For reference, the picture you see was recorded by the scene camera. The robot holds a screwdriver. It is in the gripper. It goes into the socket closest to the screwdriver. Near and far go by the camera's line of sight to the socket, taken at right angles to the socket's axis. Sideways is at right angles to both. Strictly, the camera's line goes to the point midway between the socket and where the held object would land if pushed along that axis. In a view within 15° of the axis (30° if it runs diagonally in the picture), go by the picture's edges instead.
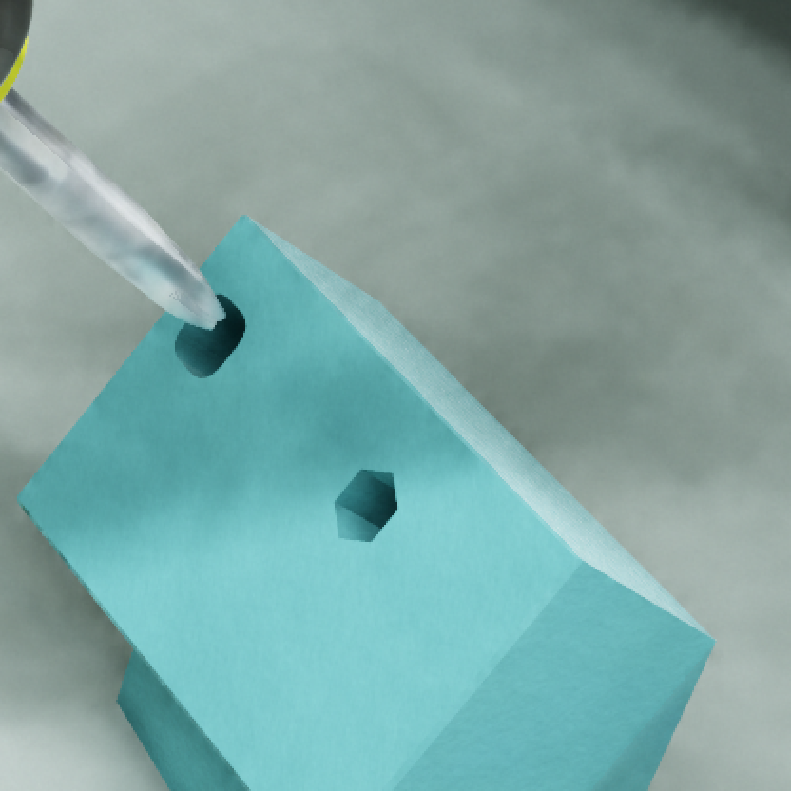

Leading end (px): (215, 318)
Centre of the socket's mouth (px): (210, 335)
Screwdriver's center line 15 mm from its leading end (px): (114, 226)
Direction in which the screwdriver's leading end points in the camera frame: [0.58, 0.54, 0.61]
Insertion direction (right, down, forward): [0.60, 0.36, 0.72]
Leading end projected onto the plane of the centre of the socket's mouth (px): (255, 342)

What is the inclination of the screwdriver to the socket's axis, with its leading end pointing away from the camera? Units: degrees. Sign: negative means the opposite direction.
-7.6

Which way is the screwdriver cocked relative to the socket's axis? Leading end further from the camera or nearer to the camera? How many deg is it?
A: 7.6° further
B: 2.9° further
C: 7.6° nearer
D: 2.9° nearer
C

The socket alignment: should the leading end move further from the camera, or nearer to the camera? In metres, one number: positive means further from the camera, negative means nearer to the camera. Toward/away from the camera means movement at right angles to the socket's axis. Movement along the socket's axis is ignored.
0.006

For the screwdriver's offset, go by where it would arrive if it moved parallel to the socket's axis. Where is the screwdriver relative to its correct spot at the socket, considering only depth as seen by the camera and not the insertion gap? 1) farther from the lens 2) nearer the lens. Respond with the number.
2

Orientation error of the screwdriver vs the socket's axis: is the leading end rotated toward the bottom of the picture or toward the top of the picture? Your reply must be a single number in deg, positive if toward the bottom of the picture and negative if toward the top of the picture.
9.1

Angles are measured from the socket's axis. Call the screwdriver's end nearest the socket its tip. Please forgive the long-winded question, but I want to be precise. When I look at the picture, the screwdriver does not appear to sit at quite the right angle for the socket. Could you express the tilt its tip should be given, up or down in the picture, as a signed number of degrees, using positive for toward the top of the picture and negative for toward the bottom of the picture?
+9.1°
